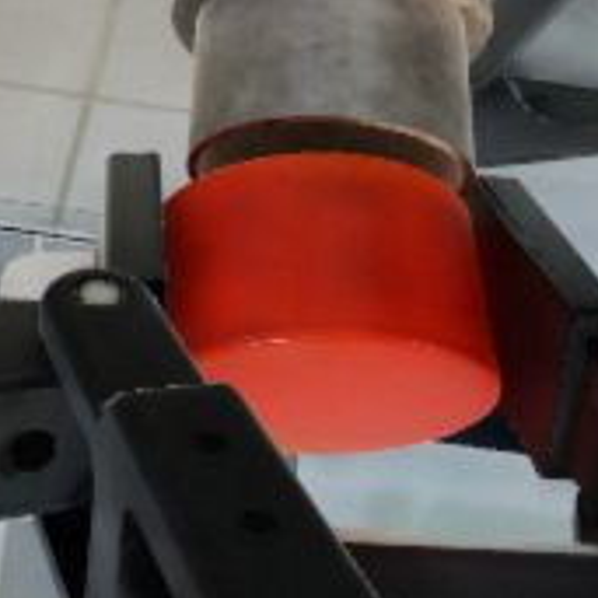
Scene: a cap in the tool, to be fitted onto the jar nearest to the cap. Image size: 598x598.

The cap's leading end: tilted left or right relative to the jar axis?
Left

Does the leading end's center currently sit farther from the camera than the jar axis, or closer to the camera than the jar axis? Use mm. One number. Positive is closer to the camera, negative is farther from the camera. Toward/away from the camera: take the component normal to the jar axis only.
-7.7

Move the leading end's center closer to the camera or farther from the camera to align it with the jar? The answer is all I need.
Closer

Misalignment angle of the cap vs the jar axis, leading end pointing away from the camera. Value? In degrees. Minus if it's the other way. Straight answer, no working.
+6

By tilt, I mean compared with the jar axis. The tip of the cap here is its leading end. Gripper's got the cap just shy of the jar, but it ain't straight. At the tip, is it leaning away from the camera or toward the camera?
Away

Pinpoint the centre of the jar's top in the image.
(327, 176)

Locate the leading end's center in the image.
(308, 229)

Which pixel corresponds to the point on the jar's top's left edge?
(185, 170)

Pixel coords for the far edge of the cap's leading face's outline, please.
(309, 293)

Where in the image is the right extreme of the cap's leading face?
(468, 224)

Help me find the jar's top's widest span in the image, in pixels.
289 px

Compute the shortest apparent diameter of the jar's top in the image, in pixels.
110 px

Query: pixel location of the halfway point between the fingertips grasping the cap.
(300, 219)

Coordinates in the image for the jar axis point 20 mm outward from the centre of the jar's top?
(327, 328)

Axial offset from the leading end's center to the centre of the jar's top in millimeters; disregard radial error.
4.7 mm

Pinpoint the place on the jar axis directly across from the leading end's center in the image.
(327, 210)

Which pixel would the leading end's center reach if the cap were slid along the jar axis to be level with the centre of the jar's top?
(308, 197)
